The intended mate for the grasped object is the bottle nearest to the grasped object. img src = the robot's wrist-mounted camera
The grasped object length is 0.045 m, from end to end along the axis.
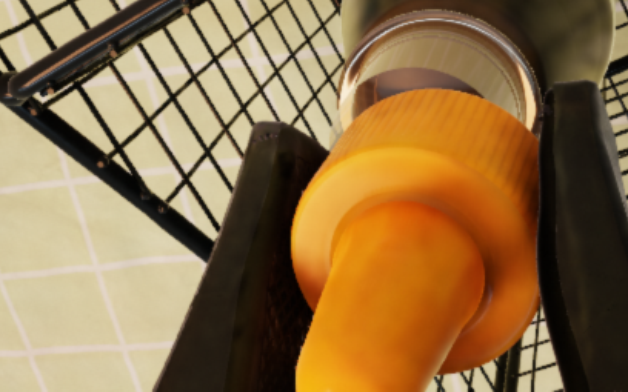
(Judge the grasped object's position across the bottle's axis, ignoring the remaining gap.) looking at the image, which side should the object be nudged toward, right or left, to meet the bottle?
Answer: left

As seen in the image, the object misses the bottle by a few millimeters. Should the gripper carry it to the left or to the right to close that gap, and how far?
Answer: To the left, 5 mm

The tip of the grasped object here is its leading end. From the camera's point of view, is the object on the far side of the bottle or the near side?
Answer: The far side

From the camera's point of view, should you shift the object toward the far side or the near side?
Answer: The near side

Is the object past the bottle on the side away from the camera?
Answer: Yes

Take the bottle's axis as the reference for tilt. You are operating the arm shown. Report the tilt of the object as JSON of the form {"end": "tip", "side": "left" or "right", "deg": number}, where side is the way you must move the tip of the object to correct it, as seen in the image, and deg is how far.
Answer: {"end": "tip", "side": "left", "deg": 3}

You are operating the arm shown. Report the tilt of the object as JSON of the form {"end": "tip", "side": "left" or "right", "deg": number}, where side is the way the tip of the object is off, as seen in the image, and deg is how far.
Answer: {"end": "tip", "side": "right", "deg": 3}

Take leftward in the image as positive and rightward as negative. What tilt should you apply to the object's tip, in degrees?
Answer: 3°
